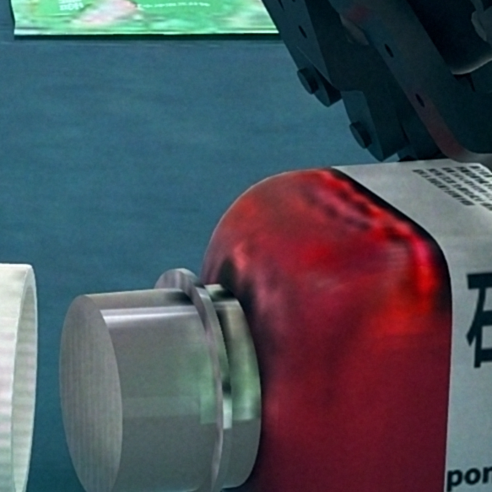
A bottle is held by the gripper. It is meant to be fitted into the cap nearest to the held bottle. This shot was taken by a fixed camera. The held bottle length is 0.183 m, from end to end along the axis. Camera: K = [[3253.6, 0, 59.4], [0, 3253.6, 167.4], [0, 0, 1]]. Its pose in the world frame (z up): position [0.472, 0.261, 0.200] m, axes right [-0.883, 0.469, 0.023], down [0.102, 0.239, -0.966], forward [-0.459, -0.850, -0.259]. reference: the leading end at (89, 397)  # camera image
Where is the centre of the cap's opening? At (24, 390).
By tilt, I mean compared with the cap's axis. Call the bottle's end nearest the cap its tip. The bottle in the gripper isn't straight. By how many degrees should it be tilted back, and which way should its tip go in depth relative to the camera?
22°, tip away from the camera
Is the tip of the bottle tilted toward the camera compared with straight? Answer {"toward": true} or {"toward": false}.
{"toward": true}
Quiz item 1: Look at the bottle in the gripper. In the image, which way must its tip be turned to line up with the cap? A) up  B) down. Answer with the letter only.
A
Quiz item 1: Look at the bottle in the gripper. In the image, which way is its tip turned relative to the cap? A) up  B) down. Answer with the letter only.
B
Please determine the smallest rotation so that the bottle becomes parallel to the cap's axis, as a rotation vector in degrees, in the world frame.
[0, 0, -23]
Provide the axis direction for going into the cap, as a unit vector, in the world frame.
[0.83, -0.55, 0.00]
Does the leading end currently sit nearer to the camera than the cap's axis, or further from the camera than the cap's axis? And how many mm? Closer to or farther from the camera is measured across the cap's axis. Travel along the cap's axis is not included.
further, 0.3 mm
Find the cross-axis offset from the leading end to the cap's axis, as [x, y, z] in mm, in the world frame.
[0.1, 0.1, 0.7]
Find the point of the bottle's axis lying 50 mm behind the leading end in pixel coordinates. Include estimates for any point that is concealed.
(378, 371)
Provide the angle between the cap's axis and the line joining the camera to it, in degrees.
85°
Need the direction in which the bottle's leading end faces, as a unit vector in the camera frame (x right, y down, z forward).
[-0.95, 0.06, -0.29]
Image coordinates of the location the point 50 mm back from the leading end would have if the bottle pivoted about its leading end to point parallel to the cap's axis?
(402, 413)
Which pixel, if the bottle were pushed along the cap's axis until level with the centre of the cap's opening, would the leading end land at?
(24, 393)
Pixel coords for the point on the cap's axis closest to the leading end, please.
(89, 393)
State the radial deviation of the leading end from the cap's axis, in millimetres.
0.7 mm
